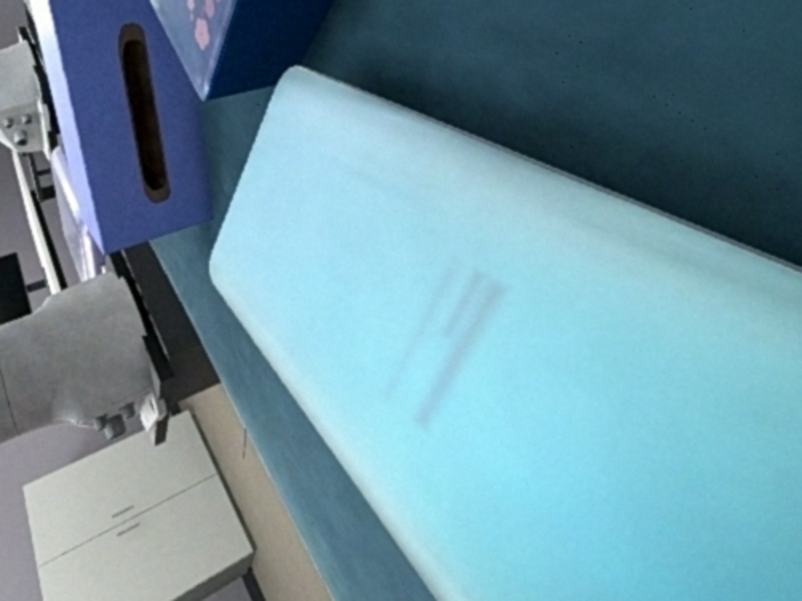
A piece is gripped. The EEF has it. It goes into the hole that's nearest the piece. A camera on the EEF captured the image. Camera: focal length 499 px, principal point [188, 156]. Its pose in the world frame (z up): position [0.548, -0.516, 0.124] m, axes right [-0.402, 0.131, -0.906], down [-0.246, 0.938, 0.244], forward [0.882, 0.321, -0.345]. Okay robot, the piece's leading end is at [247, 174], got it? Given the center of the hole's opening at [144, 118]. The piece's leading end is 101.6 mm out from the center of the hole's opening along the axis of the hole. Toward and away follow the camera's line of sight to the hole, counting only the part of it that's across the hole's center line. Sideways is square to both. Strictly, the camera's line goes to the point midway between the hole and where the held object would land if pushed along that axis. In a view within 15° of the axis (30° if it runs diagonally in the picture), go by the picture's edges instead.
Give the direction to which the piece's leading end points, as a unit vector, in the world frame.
[0.99, -0.13, -0.03]
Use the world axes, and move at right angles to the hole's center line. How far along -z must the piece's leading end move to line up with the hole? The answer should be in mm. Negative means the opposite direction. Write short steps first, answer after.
Move down in the image ≈ 0.0 mm, along [0.00, 0.77, 0.64]
Move farther from the camera ≈ 1.6 mm, along [0.00, 0.64, -0.77]
z: 0.0 × 0.64 + 1.6 × -0.77 = -1.2 mm
=> 1.2
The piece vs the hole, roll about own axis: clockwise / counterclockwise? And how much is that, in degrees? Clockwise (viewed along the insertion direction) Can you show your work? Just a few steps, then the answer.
Across its leading end, its midline runs from [212, 266] to [286, 71]
Matched to the hole, that would run from [250, 261] to [242, 70]
So it's rolled about 25° clockwise
=> 25° clockwise
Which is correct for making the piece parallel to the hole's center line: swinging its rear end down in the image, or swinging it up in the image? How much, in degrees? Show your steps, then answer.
Leading end at [247, 174]
50 mm back along its center line: [354, 264]
If it were straight, that would be at [361, 237]
The difference has a component of 27.2 px down in the image
At about 4.47 px/mm, that's 27.2 / 4.47 = 6.1 mm
Its rear end leans asin(6.1 / 50) = 7° that way, so its leading end points up in the image
=> 7° up
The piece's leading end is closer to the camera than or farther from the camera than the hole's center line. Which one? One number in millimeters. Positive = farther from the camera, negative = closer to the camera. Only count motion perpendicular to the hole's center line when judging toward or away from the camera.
-1.6
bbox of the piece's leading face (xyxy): [208, 71, 290, 267]
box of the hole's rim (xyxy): [123, 40, 166, 188]
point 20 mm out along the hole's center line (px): [159, 126]
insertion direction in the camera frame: [-0.40, -0.25, 0.88]
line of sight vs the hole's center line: 22°
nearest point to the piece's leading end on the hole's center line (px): [250, 176]
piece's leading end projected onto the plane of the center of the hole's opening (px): [142, 117]
